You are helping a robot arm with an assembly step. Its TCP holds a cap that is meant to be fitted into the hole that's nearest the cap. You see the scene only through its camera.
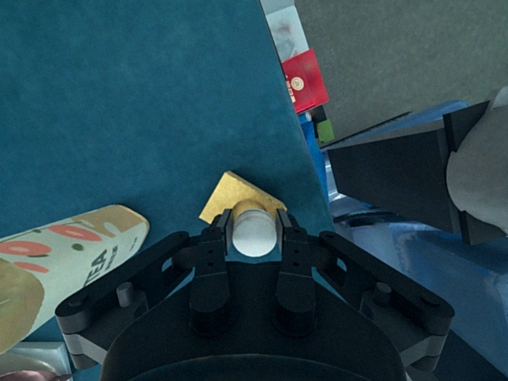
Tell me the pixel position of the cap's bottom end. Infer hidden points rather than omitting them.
(254,226)
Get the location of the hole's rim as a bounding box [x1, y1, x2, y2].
[230, 198, 267, 234]
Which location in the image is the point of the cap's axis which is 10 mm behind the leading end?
(254,233)
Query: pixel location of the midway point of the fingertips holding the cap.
(254,221)
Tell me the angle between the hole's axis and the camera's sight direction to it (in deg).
17°
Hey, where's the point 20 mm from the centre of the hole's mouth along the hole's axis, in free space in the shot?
(248,222)
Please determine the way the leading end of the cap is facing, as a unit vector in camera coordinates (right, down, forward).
[0.00, -0.36, 0.93]
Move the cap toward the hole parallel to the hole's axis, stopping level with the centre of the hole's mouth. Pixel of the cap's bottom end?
(254,215)
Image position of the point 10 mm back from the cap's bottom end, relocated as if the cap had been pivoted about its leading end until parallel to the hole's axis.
(254,231)
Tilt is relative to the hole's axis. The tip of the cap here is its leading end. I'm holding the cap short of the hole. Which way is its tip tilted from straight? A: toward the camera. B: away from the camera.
A
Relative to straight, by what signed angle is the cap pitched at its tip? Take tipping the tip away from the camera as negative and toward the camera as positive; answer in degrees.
+12°
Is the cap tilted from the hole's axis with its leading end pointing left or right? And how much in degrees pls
left, 1°
